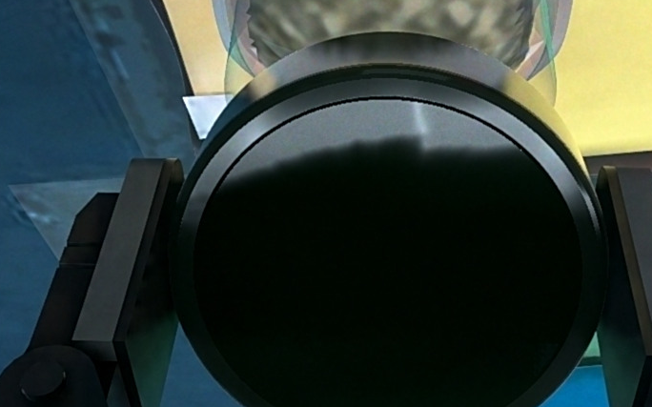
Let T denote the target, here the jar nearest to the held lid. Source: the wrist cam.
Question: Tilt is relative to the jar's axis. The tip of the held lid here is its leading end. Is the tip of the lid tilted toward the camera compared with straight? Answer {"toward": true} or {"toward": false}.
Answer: {"toward": false}

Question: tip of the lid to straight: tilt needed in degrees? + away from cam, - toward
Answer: -27.3°

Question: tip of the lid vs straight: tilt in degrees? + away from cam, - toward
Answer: +27.3°
